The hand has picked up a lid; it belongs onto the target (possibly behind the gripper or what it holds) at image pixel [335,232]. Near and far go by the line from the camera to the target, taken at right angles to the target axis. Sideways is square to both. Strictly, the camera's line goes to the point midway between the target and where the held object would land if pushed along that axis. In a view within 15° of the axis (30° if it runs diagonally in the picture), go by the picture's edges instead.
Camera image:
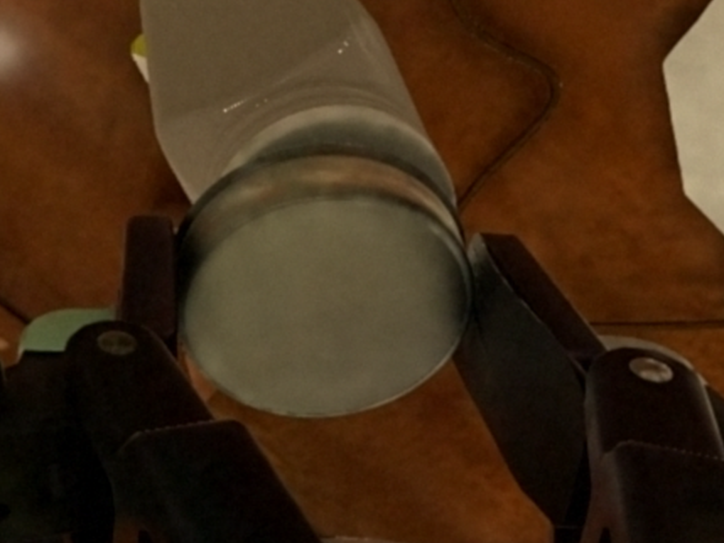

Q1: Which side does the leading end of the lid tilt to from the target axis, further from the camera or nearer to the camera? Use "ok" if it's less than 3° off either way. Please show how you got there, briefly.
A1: If it were straight, the lid would be seen about 33° from end-on
It's seen about 39° from end-on
Its rear end leans 39 - 33 = 6° further from the camera, so its leading end points nearer to the camera
Answer: Nearer
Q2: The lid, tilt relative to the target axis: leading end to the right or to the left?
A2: Right
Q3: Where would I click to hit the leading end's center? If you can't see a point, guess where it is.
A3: (315, 266)
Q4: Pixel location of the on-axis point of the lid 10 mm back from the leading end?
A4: (323, 309)
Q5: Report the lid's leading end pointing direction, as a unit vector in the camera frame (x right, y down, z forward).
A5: [0.02, -0.59, 0.81]
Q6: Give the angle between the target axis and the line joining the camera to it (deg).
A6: 32
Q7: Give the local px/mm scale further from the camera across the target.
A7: 5.4
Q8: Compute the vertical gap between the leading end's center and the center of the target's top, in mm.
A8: 8.2
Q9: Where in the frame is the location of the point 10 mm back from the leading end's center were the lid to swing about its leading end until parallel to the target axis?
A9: (328, 302)
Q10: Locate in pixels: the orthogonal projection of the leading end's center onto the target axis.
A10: (346, 258)
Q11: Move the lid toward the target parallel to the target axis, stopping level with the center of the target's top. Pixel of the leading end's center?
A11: (305, 240)
